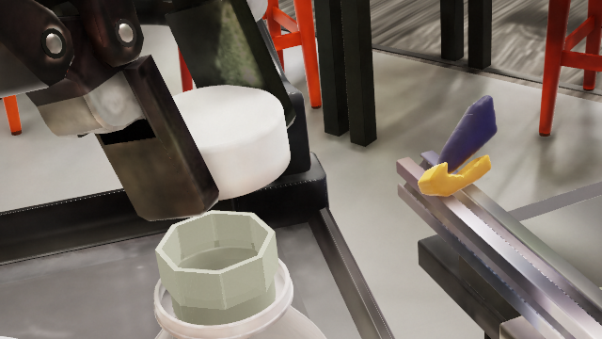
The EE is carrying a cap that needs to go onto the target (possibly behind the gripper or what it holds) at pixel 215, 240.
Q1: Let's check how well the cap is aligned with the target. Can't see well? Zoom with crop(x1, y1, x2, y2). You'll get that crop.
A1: crop(90, 49, 380, 339)
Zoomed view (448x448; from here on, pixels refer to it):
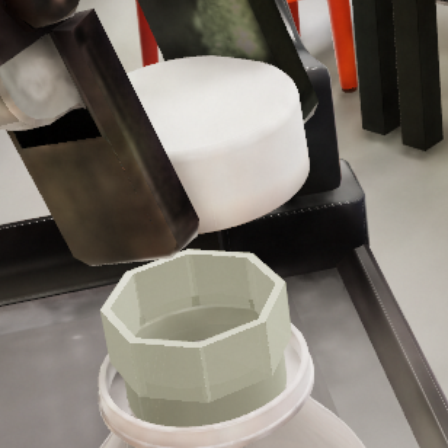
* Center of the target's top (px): (192, 295)
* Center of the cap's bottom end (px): (200, 178)
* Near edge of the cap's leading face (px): (210, 234)
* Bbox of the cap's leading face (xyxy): [91, 126, 309, 237]
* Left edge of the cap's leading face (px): (91, 196)
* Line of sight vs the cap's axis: 60.9°
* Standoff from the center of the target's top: 15.4 mm
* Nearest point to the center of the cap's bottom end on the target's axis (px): (179, 211)
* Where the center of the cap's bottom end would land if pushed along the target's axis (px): (213, 260)
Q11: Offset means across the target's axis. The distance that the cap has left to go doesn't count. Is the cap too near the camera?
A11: No
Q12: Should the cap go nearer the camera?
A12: Yes
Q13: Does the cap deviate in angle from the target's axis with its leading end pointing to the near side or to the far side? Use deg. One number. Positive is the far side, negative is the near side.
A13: 1.1
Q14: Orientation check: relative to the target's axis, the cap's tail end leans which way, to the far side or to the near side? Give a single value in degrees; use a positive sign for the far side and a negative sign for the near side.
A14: -1.1
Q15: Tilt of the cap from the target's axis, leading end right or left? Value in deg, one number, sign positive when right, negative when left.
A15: 0.6
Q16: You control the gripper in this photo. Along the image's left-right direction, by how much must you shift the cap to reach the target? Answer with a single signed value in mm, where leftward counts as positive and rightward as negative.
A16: +4.1 mm
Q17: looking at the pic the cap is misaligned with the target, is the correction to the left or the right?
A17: to the left
